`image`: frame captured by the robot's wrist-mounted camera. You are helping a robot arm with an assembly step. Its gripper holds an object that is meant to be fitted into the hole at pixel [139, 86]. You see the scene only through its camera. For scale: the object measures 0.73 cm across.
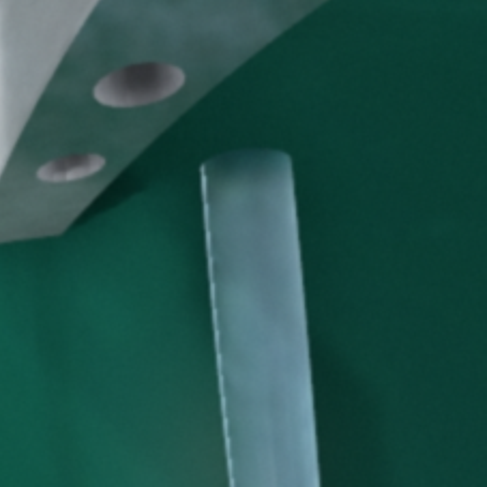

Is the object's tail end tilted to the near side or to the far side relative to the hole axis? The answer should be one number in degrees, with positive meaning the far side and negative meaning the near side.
-0.2
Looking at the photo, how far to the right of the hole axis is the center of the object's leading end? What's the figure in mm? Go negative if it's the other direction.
+8
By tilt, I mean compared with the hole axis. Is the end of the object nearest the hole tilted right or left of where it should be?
right
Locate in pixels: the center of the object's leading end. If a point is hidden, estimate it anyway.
(246, 163)
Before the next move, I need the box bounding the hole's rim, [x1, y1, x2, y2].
[93, 62, 185, 107]
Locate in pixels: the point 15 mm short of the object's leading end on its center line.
(261, 342)
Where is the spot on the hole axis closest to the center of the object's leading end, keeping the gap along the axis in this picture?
(155, 183)
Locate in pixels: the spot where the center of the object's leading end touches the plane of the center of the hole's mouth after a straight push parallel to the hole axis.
(225, 67)
